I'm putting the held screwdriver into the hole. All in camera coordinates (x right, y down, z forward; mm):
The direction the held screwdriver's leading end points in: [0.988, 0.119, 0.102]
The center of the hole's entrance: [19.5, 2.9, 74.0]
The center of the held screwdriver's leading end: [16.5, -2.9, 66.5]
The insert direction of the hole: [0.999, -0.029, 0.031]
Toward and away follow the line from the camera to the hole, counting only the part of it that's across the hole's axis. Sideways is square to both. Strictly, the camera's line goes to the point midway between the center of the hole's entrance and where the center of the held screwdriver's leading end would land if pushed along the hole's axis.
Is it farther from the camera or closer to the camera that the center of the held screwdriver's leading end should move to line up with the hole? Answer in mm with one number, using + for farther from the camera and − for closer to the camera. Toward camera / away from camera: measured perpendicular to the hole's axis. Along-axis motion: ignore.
7
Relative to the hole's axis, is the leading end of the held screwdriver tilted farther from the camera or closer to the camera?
farther
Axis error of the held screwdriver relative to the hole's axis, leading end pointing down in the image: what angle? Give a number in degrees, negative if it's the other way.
8
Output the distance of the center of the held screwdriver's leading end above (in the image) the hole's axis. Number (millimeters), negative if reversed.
6
